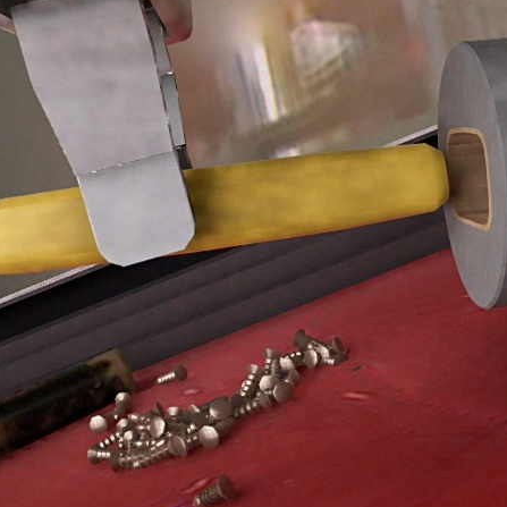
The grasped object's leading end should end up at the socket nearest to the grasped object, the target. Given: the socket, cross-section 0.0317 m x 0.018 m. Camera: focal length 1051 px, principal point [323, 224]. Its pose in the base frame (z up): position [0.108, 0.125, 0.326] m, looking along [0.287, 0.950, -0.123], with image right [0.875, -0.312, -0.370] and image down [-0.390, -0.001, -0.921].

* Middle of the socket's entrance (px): [467, 176]
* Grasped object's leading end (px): [437, 177]
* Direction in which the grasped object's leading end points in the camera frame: [0.99, -0.15, 0.08]
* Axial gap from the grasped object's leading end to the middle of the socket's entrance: 3 mm
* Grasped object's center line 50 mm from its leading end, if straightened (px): [204, 201]
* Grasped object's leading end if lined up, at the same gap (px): [450, 178]
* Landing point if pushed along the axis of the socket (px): [453, 176]

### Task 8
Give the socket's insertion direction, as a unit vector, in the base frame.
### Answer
[0.93, -0.22, -0.28]

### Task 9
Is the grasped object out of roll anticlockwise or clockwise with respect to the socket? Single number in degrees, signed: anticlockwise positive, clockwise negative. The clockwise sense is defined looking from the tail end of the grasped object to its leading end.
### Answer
7

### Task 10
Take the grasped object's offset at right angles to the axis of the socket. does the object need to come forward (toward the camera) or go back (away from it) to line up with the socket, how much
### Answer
forward, 13 mm

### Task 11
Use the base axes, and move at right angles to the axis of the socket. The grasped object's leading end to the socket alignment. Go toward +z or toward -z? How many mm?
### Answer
0 mm

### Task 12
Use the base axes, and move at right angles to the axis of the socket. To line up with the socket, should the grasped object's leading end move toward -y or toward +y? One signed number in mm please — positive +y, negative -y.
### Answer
-13

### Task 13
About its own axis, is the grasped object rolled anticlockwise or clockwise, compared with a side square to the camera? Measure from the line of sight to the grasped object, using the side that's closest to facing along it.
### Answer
Anticlockwise
